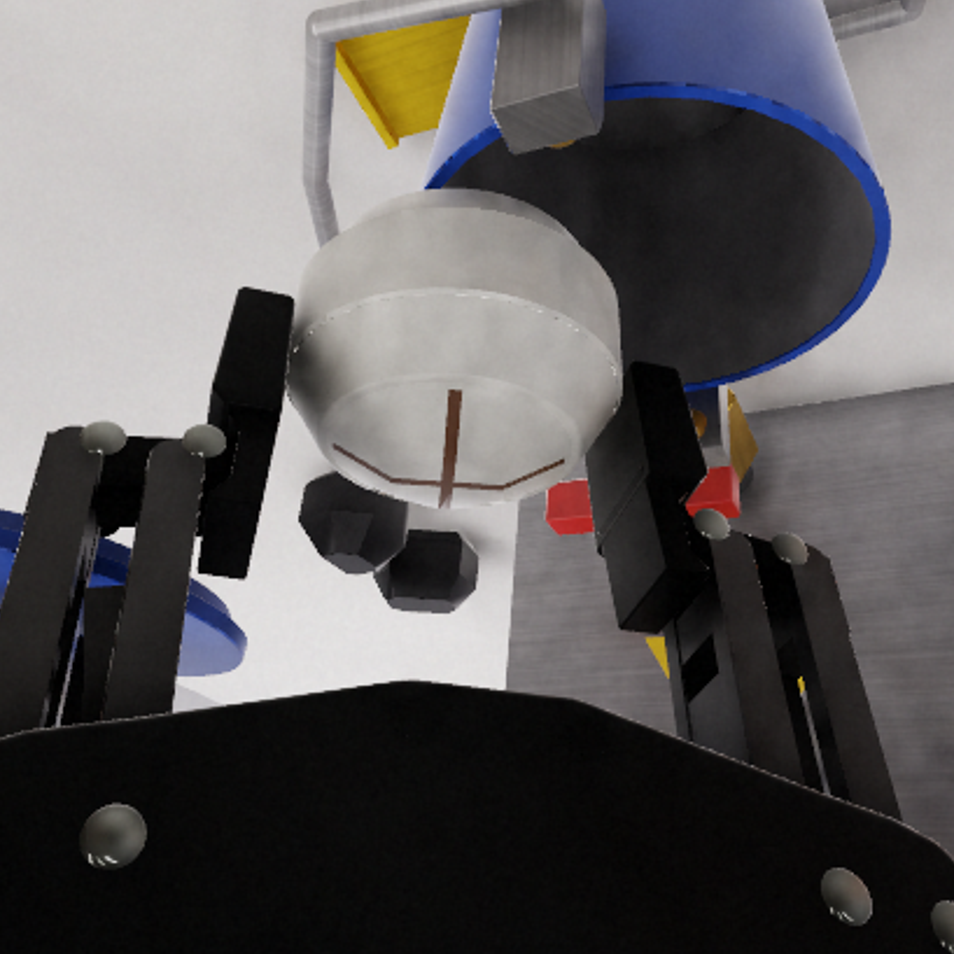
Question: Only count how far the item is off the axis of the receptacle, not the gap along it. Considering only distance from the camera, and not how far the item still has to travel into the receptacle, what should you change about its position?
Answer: Move it closer to the camera

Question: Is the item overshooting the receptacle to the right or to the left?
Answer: left

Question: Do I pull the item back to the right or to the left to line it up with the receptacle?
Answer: right

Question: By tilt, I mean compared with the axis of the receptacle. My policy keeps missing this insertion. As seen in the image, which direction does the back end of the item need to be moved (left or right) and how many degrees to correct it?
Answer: Left, 3 degrees

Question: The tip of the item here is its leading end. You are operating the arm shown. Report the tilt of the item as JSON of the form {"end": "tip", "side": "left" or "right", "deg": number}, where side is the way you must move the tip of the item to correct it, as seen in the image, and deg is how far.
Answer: {"end": "tip", "side": "right", "deg": 3}

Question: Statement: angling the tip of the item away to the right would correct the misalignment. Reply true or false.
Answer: true
